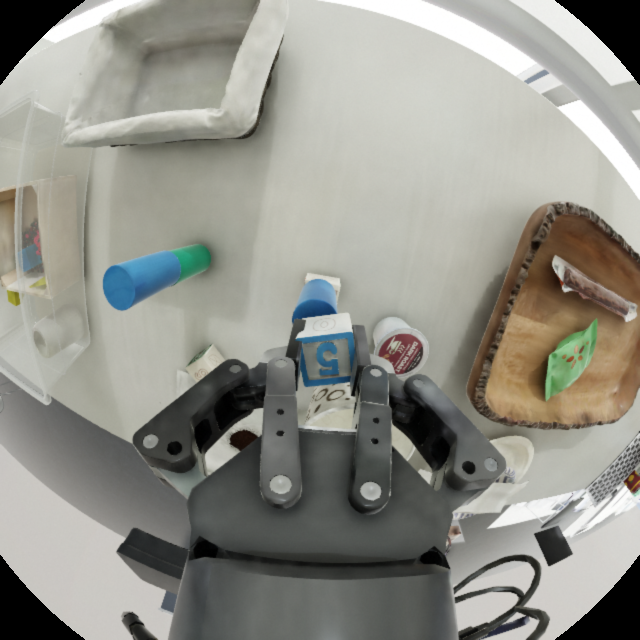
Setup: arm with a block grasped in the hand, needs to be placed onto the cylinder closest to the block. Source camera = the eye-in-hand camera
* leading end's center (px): [328, 337]
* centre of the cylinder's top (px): [315, 321]
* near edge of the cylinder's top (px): [316, 298]
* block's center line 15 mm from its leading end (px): [327, 349]
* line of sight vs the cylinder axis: 21°
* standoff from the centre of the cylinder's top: 7 mm
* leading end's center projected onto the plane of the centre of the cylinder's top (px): [328, 333]
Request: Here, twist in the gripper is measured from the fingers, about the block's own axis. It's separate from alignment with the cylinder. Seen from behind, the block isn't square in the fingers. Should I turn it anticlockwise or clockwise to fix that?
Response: clockwise
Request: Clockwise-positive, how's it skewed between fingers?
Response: -13°
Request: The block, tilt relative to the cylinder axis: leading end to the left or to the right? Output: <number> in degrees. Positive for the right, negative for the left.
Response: 0
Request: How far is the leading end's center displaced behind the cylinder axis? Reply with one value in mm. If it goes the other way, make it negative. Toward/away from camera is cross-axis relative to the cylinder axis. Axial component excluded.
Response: +8
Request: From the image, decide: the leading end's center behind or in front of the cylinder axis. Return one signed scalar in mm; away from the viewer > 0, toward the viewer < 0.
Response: +8
